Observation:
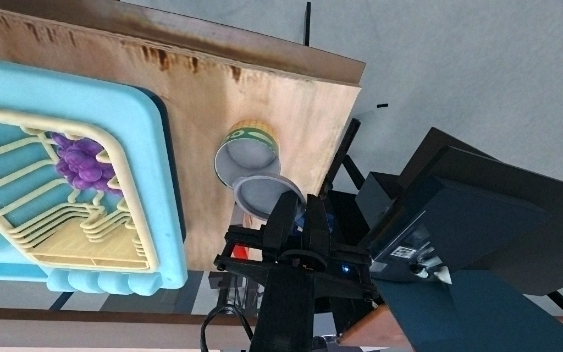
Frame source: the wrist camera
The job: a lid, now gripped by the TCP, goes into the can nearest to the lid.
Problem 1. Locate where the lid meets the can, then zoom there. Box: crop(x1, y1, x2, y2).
crop(190, 100, 360, 270)
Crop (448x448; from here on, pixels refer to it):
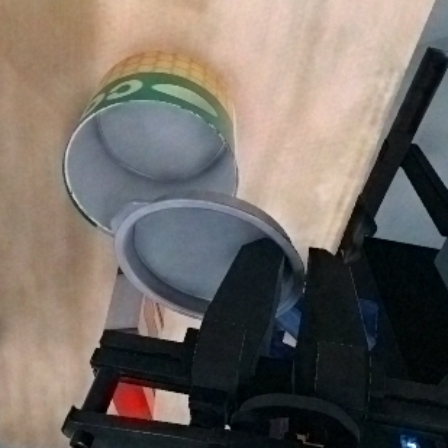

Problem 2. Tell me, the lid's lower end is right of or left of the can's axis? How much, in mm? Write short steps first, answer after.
Leading end at [213, 250], can at [152, 178]
Gap along the axis ≈ 29.1 mm
Pushed straight in, it lands at [214, 201]
Its miss has a component of 64.3 px right
Scale that way ≈ 2.61 px/mm
Offset = 64.3 / 2.61 = 24.6 mm
Final answer: Right, 24.6 mm

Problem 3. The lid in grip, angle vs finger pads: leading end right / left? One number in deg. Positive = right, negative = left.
0

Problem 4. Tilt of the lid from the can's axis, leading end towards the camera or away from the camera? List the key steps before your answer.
If it were straight, the lid would be seen about 41° from end-on
It's seen about 53° from end-on
Its rear end leans 53 - 41 = 12° away from the camera, so its leading end points towards the camera
Final answer: Towards

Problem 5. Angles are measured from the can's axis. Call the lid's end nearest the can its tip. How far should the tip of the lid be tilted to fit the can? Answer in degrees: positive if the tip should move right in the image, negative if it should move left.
-11°

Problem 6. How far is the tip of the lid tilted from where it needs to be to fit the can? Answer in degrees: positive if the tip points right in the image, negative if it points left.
+11°

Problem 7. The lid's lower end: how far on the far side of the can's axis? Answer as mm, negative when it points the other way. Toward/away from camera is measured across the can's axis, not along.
7.4

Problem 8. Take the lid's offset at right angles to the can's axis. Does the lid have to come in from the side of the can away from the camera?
Yes

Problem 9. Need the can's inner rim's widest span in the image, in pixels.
169 px

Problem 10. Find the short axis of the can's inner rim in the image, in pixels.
139 px

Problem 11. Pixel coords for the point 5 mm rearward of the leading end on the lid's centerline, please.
[210, 261]

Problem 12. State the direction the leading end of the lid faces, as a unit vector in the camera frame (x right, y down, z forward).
[0.19, -0.70, 0.69]

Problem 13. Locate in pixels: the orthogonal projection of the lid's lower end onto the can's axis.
[142, 226]

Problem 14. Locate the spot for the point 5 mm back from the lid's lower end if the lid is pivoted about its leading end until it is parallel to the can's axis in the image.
[213, 260]
